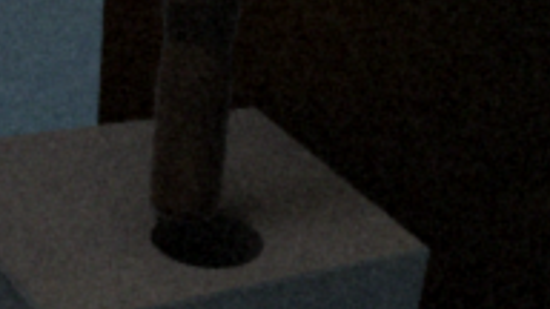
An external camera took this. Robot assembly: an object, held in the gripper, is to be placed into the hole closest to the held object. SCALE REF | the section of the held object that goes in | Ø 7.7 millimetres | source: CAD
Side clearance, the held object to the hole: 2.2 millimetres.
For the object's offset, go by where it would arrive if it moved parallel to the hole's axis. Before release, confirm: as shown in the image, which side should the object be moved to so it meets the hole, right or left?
Right
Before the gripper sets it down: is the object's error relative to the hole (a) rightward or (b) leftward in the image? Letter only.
b
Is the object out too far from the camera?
Yes
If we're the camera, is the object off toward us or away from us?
away from us
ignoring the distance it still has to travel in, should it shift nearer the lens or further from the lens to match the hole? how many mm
nearer the lens, 2 mm
